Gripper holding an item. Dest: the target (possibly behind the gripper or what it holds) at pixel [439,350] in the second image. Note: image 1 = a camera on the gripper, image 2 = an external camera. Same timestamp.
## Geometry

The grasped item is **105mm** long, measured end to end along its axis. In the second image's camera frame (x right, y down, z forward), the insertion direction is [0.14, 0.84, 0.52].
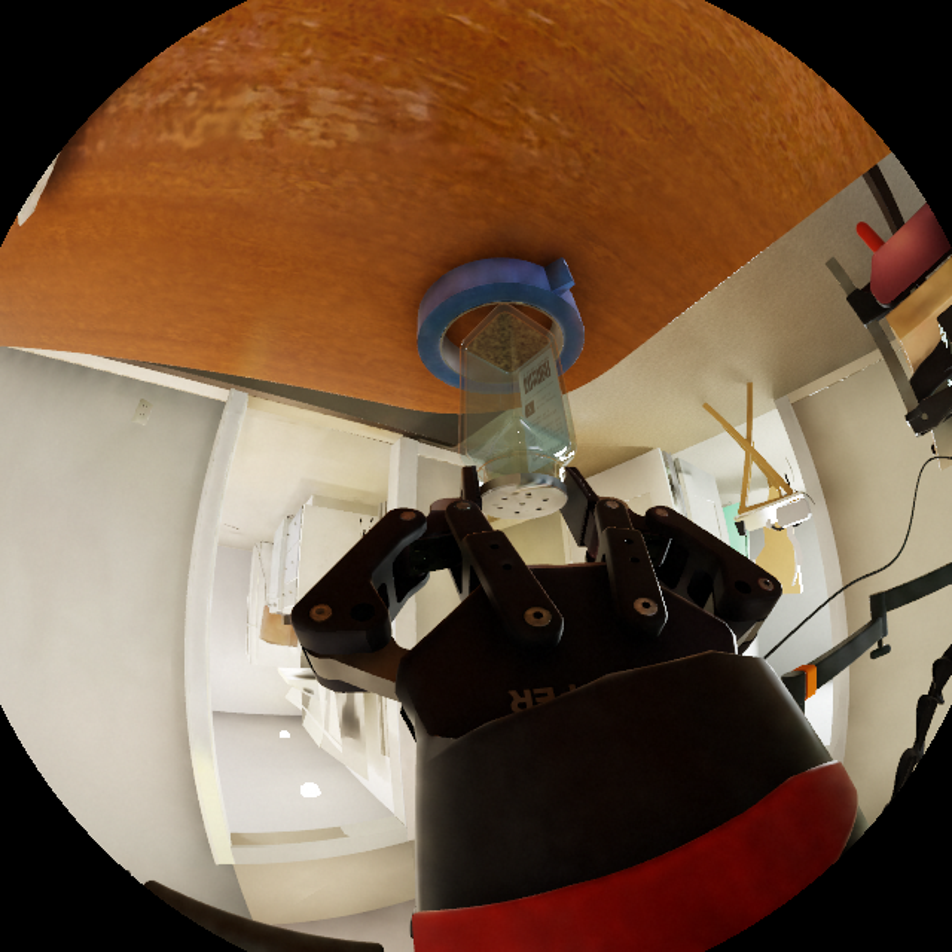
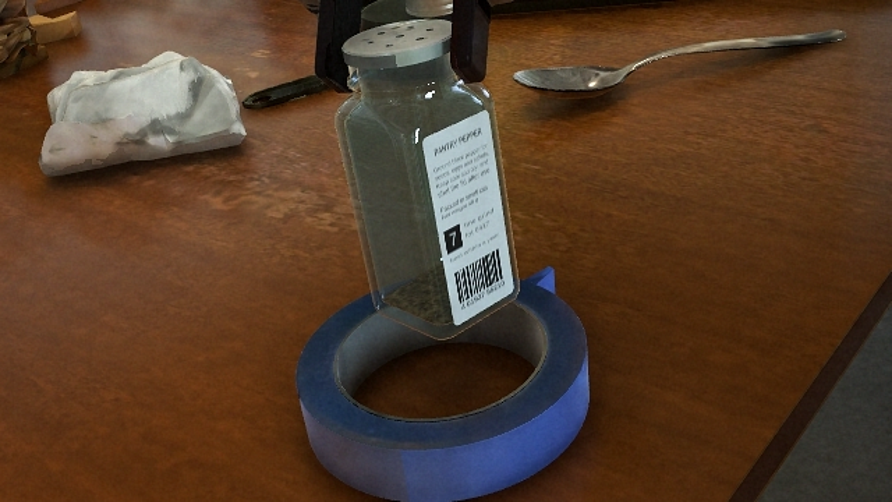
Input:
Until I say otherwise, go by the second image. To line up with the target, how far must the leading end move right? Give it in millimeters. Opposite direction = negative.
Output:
-6
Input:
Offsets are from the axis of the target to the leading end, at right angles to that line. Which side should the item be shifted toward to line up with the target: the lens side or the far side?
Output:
the lens side
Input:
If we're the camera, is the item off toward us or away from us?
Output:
away from us
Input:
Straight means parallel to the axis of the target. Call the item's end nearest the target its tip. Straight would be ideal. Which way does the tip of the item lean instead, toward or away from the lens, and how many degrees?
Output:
Toward the lens, 5°
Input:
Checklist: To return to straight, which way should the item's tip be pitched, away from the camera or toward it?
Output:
The tip should be pitched 5° away from the camera.
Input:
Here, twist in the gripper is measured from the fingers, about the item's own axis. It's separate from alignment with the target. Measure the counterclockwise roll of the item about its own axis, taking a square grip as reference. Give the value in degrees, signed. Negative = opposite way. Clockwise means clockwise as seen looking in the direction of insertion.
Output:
-33
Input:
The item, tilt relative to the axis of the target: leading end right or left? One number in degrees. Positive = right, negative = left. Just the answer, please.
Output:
0
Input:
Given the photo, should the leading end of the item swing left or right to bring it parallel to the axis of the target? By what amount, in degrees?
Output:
0°
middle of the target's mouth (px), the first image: [502, 347]
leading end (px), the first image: [507, 338]
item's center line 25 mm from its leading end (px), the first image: [510, 367]
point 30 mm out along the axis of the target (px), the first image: [506, 384]
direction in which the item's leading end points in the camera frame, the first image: [-0.01, -0.89, 0.46]
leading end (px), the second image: [447, 304]
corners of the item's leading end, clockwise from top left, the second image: [372, 313], [451, 268], [525, 295], [443, 345]
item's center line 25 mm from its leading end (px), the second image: [437, 245]
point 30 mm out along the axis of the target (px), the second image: [427, 283]
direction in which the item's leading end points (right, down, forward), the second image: [0.16, 0.88, 0.44]
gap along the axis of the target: 8 mm
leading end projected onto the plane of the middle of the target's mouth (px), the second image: [451, 322]
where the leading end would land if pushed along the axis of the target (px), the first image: [505, 328]
